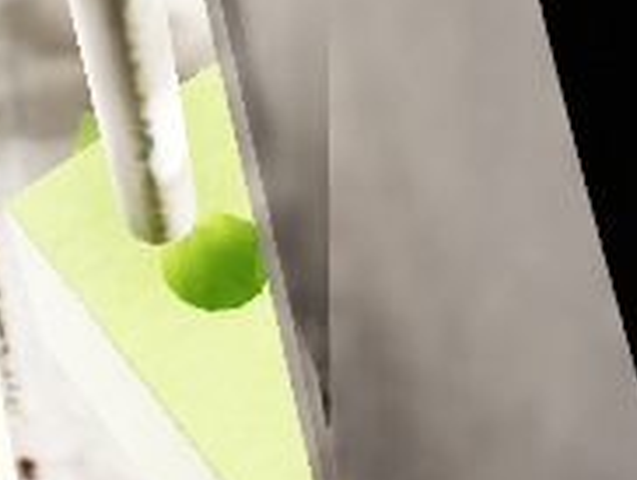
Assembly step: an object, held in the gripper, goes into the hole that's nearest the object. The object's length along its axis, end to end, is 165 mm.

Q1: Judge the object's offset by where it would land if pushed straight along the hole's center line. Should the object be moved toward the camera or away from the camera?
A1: toward the camera
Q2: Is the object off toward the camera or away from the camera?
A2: away from the camera
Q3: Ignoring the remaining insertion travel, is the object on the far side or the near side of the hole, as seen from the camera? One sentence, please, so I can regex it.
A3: It is on the far side.
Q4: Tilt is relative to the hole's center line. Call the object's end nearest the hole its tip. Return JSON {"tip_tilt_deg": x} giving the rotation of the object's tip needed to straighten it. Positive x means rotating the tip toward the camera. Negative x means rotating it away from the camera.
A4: {"tip_tilt_deg": 6}
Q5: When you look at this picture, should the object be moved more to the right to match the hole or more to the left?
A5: right
